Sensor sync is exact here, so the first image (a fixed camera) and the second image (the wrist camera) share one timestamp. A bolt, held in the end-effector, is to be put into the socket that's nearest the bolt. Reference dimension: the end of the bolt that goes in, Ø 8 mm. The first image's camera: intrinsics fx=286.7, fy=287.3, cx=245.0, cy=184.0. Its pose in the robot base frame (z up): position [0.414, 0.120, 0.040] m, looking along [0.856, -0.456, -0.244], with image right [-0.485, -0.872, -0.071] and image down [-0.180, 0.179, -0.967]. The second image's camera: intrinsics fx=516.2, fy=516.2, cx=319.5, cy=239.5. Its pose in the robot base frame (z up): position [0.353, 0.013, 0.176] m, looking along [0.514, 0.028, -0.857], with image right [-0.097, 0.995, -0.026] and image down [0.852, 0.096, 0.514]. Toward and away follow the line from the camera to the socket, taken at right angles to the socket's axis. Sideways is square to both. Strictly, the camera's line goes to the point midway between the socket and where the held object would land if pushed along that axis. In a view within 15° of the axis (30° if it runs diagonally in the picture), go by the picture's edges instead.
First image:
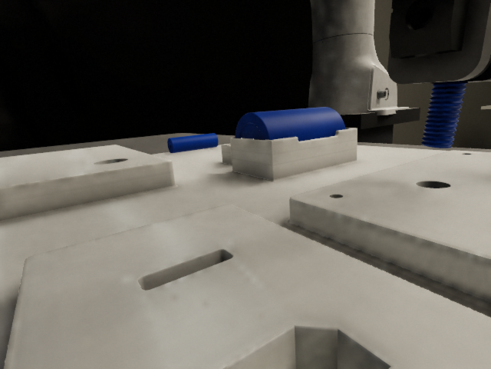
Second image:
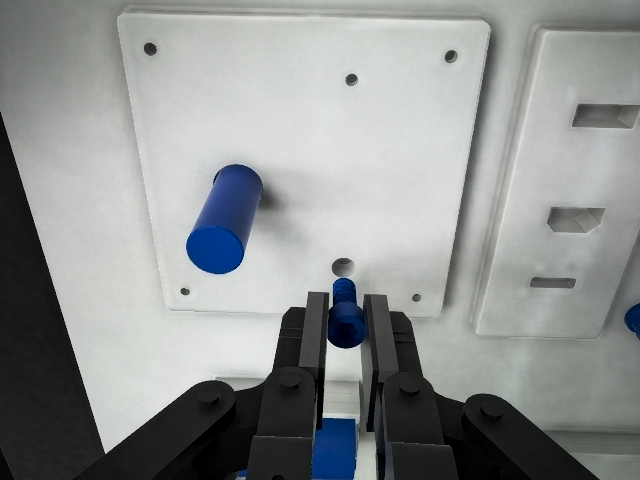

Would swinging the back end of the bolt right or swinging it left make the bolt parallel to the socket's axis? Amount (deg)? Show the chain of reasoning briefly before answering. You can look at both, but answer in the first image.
Leading end at (436, 145)
10 mm back along its center line: (443, 111)
If it were straight, that would be at (439, 111)
The difference has a component of 4.3 px right
At about 4.17 px/mm, that's 4.3 / 4.17 = 1.0 mm
Its back end leans asin(1.0 / 10) = 6° that way, so its leading end points left
So: left, 6°
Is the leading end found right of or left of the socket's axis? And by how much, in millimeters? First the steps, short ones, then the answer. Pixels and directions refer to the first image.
Leading end at (436, 145), socket at (432, 184)
Gap along the axis ≈ 12.0 mm
Pushed straight in, it lands at (432, 184)
Its miss has a component of 0.1 px right
Scale that way ≈ 3.85 px/mm
Offset = 0.1 / 3.85 = 0.0 mm
So: 0.0 mm
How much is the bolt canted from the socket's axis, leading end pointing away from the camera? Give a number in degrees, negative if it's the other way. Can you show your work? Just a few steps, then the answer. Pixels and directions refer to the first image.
If it were straight, the bolt would be seen about 82° from end-on
It's seen about 80° from end-on
Its back end leans 82 - 80 = 2° toward the camera, so its leading end points away from the camera
So: 2
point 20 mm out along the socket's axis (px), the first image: (438, 118)
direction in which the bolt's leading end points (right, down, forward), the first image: [0.01, 0.94, 0.34]
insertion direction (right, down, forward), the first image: [0.07, 0.97, 0.24]
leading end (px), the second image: (344, 286)
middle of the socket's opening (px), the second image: (343, 268)
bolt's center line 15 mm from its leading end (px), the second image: (345, 309)
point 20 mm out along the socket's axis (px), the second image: (344, 300)
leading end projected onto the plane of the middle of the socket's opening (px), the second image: (343, 268)
